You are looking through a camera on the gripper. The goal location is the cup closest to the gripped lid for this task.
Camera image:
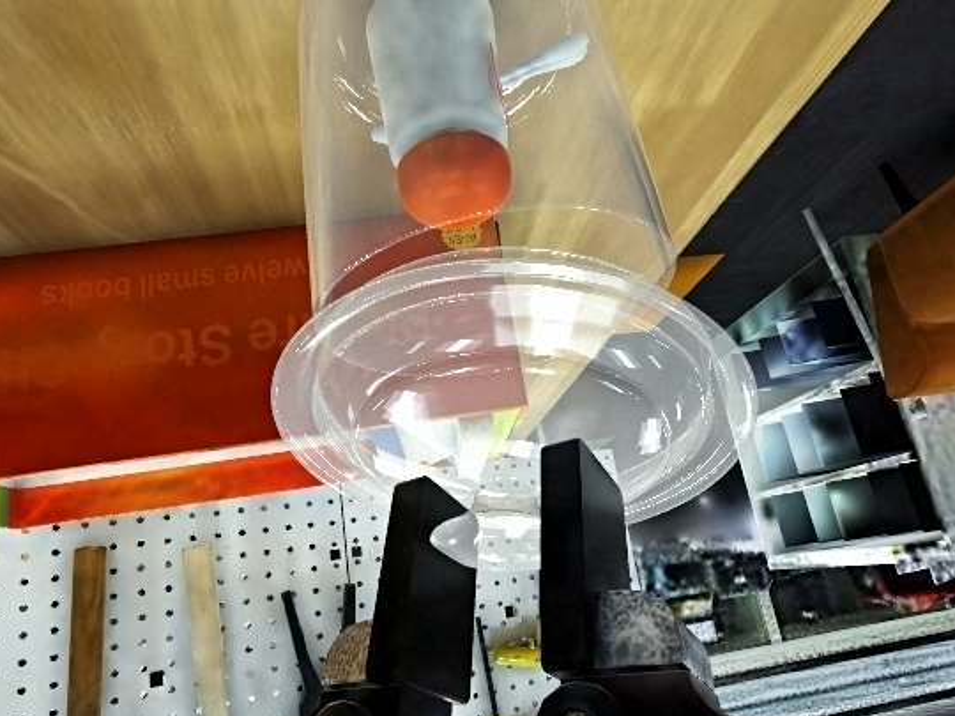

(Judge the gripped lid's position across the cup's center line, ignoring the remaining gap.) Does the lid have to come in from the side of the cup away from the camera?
No
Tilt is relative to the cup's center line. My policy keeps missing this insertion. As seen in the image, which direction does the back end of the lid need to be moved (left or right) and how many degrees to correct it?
Right, 9 degrees
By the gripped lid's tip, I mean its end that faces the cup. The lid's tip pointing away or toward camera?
away
